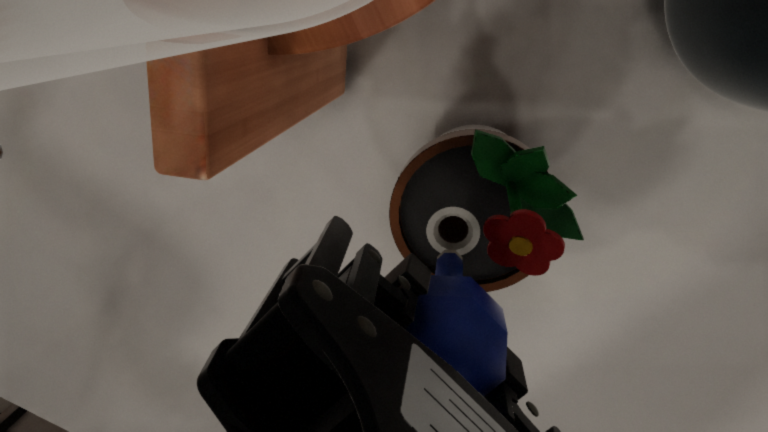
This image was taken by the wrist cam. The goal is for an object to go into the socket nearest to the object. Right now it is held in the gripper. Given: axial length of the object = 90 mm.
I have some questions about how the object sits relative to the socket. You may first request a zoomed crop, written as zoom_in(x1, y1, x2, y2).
zoom_in(370, 200, 510, 340)
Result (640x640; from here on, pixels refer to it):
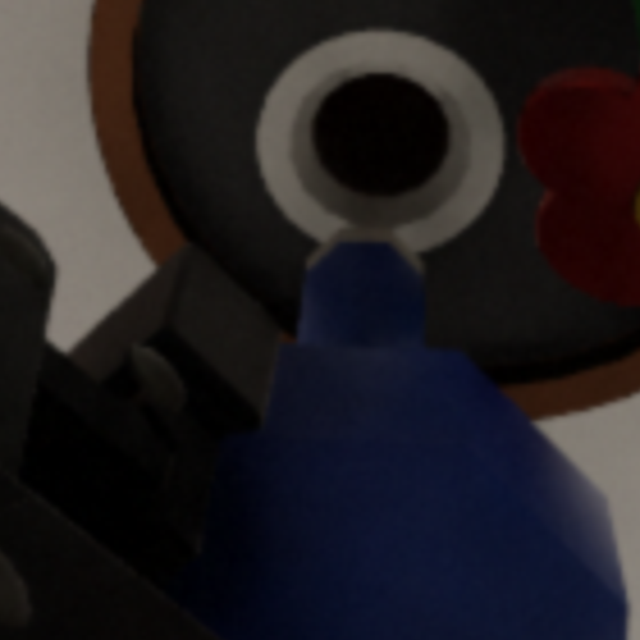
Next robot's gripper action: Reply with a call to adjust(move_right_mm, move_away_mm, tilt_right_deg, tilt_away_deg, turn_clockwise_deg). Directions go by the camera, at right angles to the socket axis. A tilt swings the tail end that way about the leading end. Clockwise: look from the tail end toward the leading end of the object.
adjust(0.3, -9.7, -1, 8, 0)
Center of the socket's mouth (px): [379, 145]
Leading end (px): [364, 272]
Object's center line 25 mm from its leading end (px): [359, 367]
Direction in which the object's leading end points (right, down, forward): [0.13, -0.23, 0.97]
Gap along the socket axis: 0.6 cm
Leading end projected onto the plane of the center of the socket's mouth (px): [367, 243]
